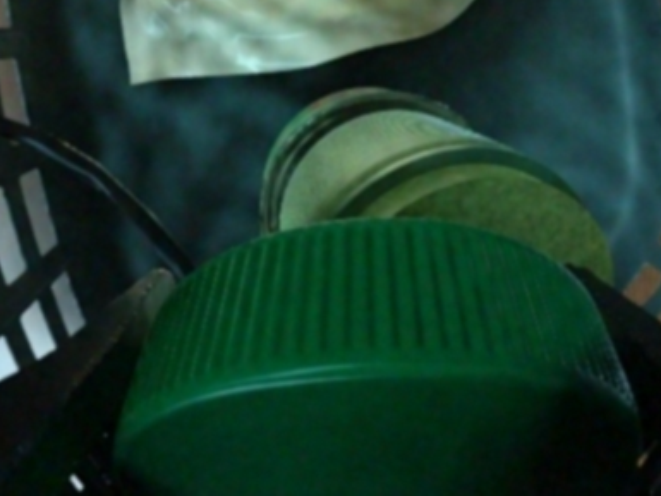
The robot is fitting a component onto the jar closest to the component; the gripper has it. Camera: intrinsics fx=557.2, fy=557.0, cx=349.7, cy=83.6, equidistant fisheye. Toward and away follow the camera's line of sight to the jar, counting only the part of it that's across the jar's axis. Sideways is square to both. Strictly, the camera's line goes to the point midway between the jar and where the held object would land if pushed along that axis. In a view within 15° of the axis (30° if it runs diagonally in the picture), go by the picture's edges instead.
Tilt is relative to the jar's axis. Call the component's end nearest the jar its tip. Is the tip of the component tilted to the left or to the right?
The tip is tilted to the right.

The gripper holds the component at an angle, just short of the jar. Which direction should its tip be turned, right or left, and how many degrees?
Left, 16.0 degrees

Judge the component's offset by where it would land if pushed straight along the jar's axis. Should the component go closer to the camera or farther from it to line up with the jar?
Farther

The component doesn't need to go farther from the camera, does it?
Yes, it does.

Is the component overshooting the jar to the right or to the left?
left

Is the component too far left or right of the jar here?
left

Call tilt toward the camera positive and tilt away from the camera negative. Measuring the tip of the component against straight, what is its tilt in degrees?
+13.0°

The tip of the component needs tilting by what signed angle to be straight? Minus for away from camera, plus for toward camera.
-13.0°

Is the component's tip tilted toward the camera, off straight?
Yes.
